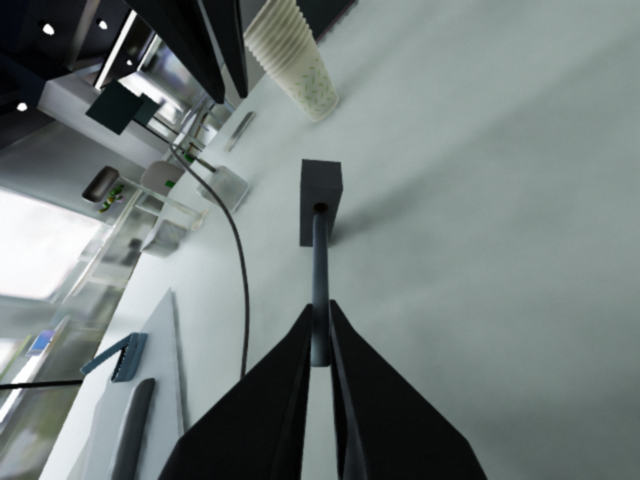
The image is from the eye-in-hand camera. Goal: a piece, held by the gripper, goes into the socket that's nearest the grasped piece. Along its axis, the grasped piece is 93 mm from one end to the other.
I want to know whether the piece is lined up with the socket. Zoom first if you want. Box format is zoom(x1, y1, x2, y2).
zoom(260, 180, 360, 280)
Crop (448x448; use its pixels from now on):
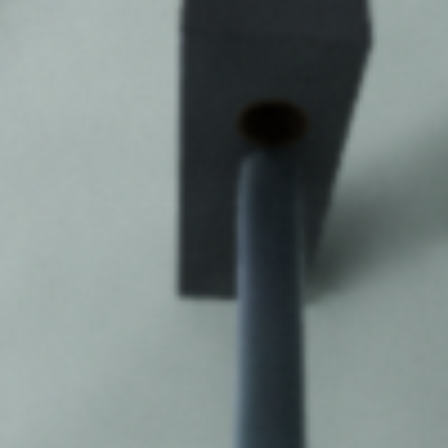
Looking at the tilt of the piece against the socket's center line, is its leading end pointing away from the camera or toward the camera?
away
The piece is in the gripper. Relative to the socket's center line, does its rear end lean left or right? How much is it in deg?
0.2° left
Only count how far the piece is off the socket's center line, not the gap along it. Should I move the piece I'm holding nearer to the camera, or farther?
I should move it nearer.
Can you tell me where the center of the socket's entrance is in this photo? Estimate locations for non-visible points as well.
(272,123)
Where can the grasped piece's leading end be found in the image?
(270,165)
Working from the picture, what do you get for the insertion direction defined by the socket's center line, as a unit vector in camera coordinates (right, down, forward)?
[0.00, -0.86, 0.52]
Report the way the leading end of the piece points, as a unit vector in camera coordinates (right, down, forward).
[0.00, -0.83, 0.56]
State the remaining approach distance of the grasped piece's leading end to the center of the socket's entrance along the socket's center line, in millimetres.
2 mm
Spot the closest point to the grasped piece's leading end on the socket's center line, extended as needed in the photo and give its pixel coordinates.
(272,132)
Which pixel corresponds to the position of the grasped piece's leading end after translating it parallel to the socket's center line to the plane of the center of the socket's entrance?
(270,157)
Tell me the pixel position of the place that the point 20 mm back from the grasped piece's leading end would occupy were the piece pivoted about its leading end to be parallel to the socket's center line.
(270,269)
